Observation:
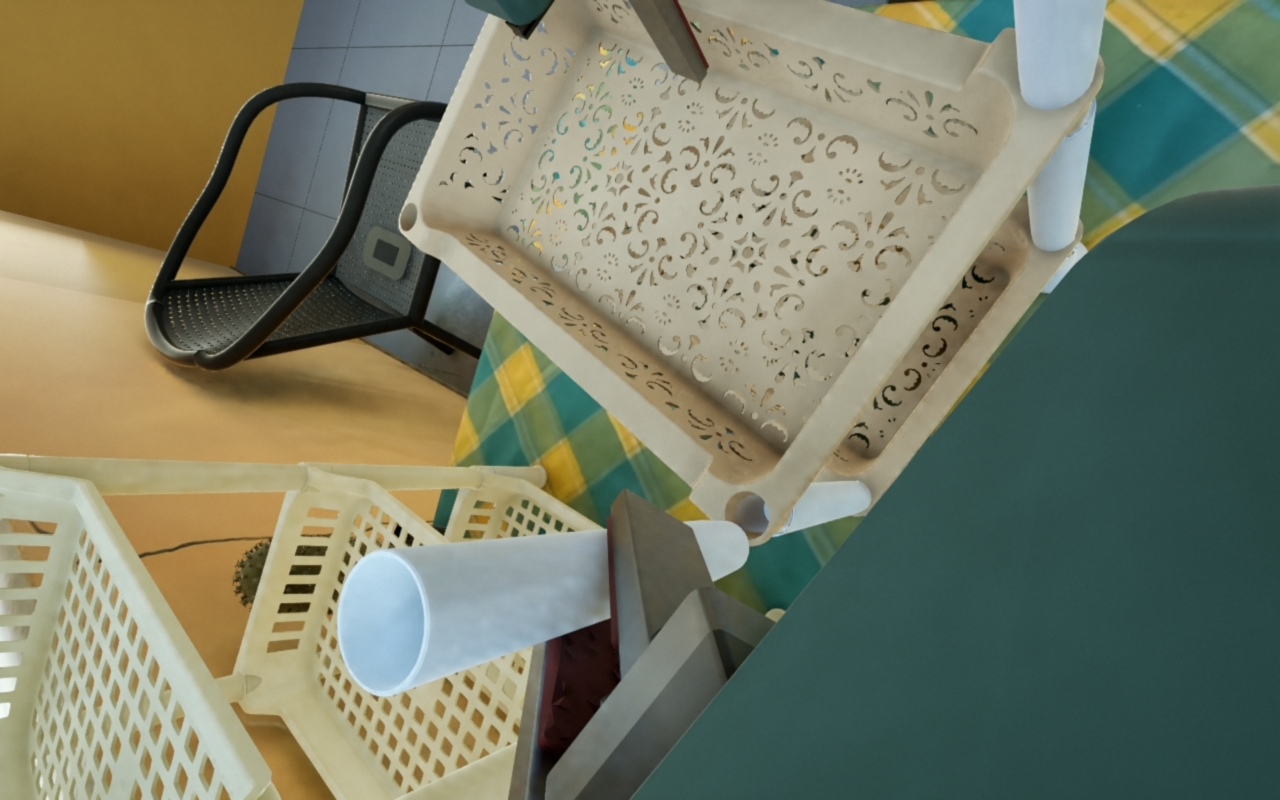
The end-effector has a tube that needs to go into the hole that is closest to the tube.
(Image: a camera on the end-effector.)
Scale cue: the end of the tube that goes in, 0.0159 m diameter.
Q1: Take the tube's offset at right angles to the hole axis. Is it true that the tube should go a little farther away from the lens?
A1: Yes
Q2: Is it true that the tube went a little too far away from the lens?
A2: No
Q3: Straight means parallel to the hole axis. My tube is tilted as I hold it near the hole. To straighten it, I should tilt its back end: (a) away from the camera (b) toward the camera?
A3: a
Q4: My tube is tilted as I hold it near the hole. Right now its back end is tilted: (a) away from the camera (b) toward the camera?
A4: b
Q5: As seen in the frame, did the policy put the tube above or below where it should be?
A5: Below
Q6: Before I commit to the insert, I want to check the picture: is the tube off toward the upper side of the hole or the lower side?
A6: It's off toward the lower side in the picture.
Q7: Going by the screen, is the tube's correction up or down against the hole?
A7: The correction is up on the screen.
